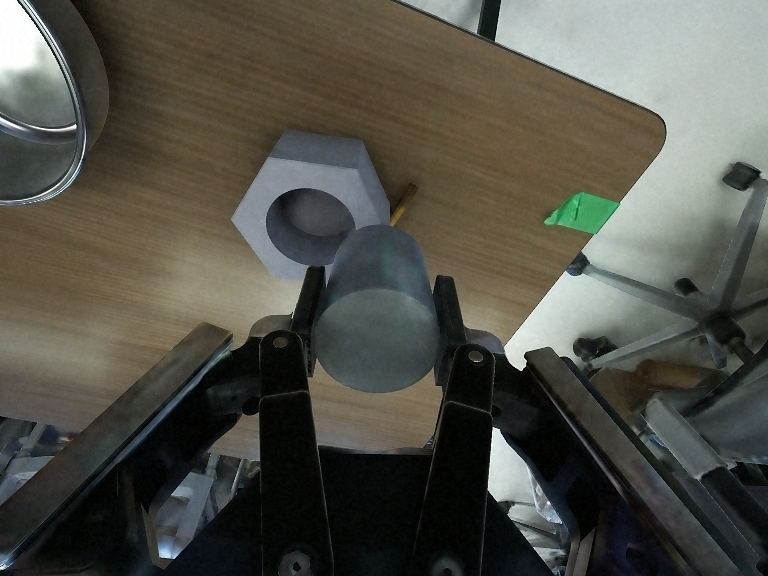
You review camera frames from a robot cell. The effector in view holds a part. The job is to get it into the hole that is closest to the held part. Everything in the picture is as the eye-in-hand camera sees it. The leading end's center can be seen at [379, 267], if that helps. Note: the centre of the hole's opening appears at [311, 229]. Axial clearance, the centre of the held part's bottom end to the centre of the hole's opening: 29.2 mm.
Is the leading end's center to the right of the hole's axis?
yes
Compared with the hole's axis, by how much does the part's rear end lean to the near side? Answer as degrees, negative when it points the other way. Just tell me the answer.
11.2
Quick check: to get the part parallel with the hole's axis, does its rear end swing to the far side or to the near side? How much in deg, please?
far side, 11.2°
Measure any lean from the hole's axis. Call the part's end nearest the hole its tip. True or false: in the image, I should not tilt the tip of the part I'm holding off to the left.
False
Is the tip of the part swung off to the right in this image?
Yes.
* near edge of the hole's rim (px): [315, 189]
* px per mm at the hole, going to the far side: 1.6
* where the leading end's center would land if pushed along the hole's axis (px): [381, 235]
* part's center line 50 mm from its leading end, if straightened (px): [376, 346]
